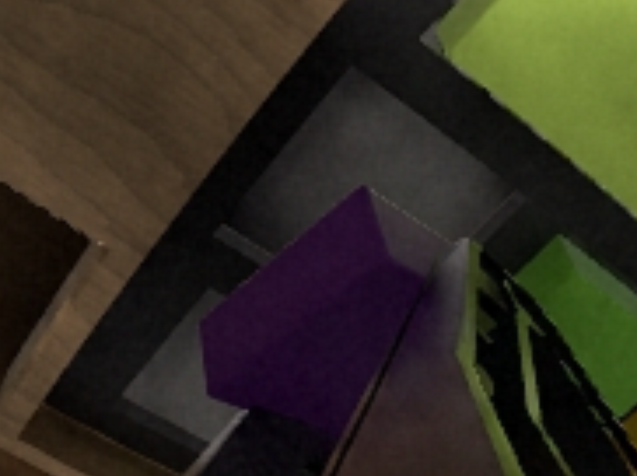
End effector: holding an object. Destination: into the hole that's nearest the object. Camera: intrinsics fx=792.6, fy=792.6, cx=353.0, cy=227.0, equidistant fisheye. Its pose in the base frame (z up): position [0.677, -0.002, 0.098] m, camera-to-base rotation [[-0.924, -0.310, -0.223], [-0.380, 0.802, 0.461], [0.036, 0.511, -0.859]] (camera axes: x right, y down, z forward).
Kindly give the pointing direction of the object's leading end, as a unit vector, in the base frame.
[0.26, -0.17, -0.95]
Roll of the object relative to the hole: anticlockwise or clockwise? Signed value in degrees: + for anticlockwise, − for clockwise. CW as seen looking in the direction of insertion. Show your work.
Across its leading end, its midline runs from (278, 355) to (440, 232)
Matched to the hole, that would run from (288, 358) to (431, 227)
So it's rolled about 7° clockwise
So: -7
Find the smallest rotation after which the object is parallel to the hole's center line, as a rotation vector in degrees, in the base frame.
[10, 15, 0]
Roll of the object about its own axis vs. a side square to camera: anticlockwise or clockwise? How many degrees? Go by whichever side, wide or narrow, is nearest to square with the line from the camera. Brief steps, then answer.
Across its leading end, its midline runs from (278, 355) to (440, 232)
Square to the camera, that would run from (246, 327) to (462, 267)
So it's rolled about 33° anticlockwise
So: 33 degrees anticlockwise
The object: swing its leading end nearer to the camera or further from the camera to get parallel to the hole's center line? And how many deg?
16 degrees further
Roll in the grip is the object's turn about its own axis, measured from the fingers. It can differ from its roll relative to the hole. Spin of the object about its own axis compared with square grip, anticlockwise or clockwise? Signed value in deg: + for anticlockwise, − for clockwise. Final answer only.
0
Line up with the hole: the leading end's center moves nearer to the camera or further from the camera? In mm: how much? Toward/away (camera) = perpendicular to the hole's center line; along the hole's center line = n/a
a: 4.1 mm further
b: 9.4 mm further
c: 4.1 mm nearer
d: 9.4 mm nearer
c
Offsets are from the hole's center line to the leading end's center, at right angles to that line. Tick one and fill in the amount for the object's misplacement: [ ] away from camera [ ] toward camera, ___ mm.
Away from camera, 4.1 mm
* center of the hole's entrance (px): (370, 216)
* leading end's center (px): (354, 297)
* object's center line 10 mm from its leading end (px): (373, 365)
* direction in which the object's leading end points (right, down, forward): [-0.21, -0.71, 0.68]
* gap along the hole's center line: 12.0 mm
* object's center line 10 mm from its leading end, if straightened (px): (358, 350)
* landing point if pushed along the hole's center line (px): (351, 245)
